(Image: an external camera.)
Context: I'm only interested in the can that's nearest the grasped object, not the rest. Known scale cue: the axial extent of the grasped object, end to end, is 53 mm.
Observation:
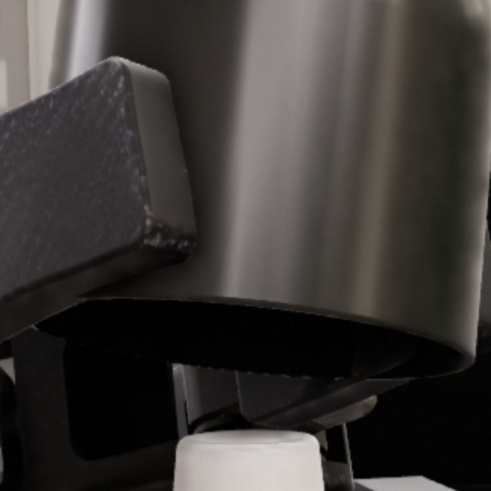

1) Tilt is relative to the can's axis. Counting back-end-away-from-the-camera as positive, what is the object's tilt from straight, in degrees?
13 degrees
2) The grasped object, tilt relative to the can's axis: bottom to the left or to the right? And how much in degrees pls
left, 7°
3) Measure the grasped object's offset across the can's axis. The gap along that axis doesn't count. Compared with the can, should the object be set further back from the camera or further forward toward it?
Further back
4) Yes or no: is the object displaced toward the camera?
Yes
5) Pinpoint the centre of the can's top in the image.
[248, 436]
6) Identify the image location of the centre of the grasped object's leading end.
[247, 341]
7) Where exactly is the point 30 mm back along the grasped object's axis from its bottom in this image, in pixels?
[273, 88]
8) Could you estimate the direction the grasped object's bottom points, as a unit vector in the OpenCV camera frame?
[-0.10, 0.99, -0.10]
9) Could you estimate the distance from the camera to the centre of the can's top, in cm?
31.8 cm
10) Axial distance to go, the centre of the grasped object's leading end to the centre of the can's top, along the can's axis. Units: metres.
0.011 m
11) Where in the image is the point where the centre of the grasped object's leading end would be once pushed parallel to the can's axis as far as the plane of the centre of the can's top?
[249, 440]
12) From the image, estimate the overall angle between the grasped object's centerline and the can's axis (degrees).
15°
